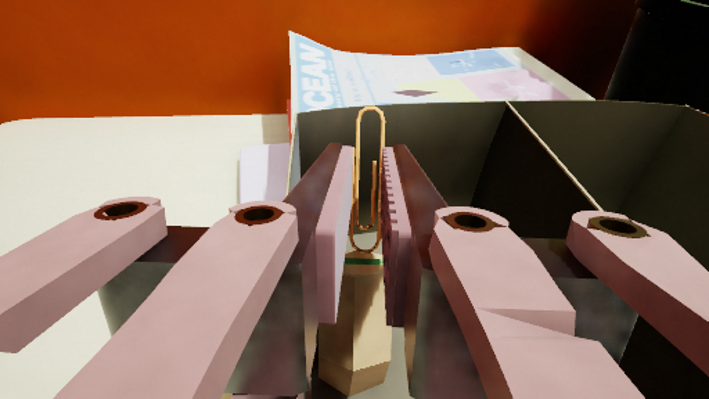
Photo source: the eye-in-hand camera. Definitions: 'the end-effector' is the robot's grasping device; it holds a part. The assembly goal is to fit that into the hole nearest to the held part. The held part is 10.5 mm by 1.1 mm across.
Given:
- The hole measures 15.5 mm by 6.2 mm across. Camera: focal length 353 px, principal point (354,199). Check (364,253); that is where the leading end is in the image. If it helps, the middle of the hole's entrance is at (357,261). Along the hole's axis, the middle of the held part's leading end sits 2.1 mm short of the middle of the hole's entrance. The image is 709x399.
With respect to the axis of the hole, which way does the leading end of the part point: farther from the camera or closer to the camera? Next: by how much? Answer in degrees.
Farther, 3.4°
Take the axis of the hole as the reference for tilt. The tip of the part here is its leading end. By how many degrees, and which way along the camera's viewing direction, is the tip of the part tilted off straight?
3.4° away from the camera
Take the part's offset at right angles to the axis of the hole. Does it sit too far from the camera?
Yes.
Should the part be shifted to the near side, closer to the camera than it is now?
Yes
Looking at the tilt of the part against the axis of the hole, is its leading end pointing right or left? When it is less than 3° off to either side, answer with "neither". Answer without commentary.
neither
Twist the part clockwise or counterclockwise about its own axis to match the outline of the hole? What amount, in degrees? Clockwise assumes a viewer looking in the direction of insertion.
Counterclockwise, 3.9°
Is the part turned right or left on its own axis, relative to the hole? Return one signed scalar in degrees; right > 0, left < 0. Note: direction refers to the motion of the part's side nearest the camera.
-3.9
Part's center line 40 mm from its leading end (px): (367,130)
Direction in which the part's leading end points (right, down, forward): [-0.02, 0.98, 0.19]
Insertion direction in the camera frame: [-0.01, 0.99, 0.13]
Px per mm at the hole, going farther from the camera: 0.9
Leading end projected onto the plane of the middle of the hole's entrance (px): (364,259)
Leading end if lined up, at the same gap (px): (357,254)
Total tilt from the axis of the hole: 3.4°
